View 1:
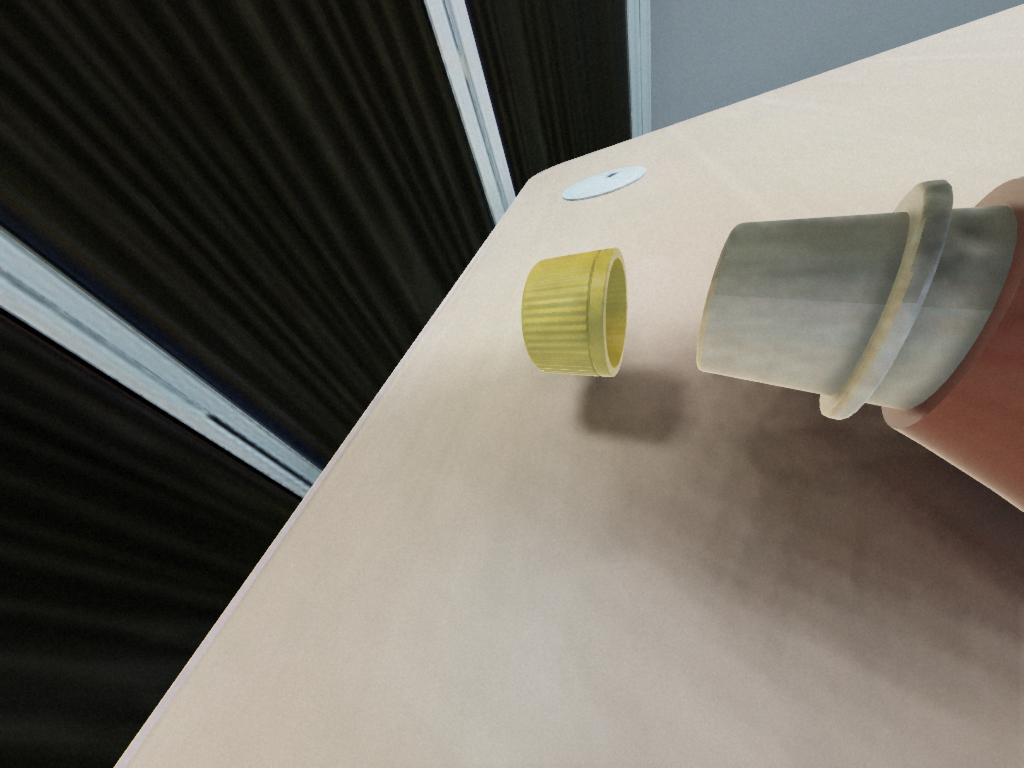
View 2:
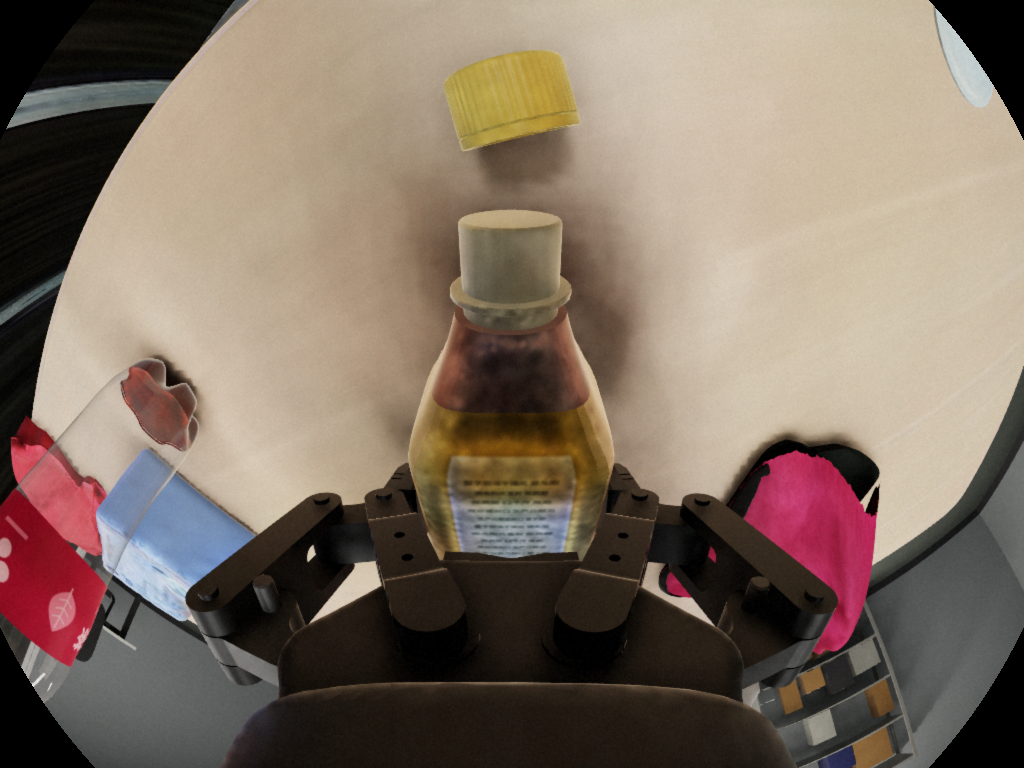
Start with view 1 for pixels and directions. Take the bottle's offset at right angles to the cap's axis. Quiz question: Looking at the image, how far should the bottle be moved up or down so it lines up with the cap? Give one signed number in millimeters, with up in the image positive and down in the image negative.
-1.6 mm
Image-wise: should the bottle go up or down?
Down
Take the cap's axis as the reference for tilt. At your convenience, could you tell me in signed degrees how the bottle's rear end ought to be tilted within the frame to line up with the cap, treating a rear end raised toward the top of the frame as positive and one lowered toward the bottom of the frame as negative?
+8°
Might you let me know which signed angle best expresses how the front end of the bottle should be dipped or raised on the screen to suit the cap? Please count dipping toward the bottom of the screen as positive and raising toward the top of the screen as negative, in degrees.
+8°
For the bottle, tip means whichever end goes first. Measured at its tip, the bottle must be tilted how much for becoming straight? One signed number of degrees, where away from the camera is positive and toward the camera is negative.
-12°
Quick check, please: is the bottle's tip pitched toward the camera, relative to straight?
No
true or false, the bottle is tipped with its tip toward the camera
false
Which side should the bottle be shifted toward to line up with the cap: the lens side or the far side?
the far side
